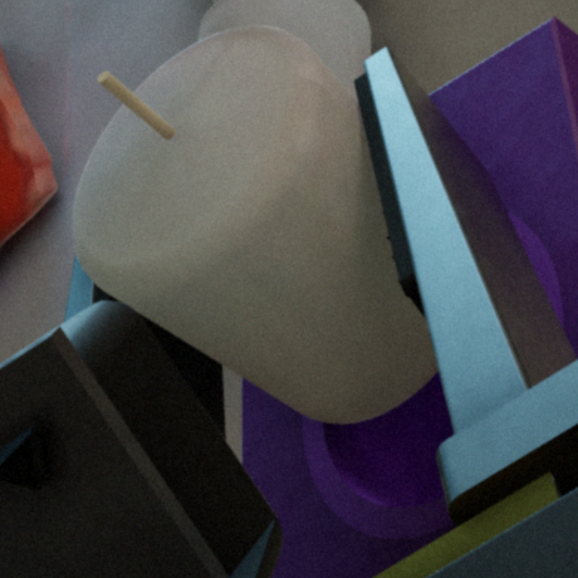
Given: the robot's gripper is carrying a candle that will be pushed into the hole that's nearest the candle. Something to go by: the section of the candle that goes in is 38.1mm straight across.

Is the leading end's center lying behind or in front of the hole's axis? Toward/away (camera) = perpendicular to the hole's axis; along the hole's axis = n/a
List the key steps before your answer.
Leading end at (380, 311), hole at (424, 361)
Gap along the axis ≈ 6.2 mm
Pushed straight in, it lands at (410, 328)
Its miss has a component of 28.0 px away from the viewer
Scale that way ≈ 4.97 px/mm
Offset = 28.0 / 4.97 = 5.6 mm
Answer: behind
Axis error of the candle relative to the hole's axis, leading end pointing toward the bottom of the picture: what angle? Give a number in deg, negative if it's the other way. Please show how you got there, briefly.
Leading end at (380, 311)
50 mm back along its center line: (140, 109)
If it were straight, that would be at (100, 160)
The difference has a component of 63.6 px toward the top of the picture
At about 8.53 px/mm, that's 63.6 / 8.53 = 7.5 mm
Its back end leans asin(7.5 / 50) = 9° that way, so its leading end points toward the bottom of the picture
Answer: 9
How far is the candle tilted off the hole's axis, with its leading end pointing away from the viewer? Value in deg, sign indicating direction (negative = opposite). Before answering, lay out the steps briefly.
If it were straight, the candle would be seen about 49° from end-on
It's seen about 48° from end-on
Its back end leans 49 - 48 = 1° toward the viewer, so its leading end points away from the viewer
Answer: 1
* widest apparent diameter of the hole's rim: 292 px
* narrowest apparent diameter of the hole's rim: 198 px
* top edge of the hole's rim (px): (487, 233)
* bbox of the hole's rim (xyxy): [322, 228, 538, 506]
